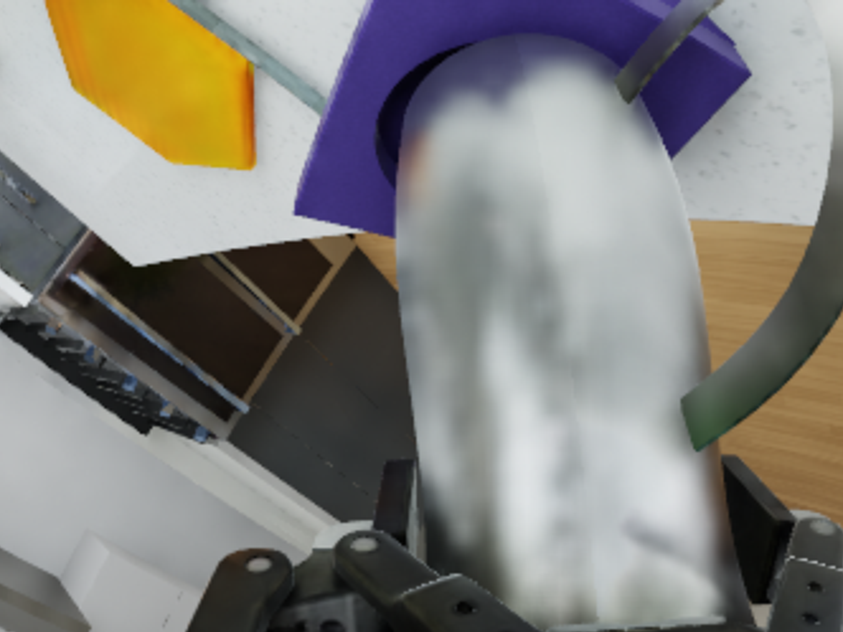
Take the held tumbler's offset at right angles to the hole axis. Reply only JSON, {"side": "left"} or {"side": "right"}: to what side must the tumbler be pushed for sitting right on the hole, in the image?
{"side": "left"}

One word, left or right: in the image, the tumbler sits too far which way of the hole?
right

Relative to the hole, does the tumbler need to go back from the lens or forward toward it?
Back from the lens, 7 mm.

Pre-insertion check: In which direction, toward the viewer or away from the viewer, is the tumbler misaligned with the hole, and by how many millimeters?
Toward the viewer, 7 mm

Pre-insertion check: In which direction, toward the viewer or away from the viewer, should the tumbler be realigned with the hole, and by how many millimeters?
Away from the viewer, 7 mm
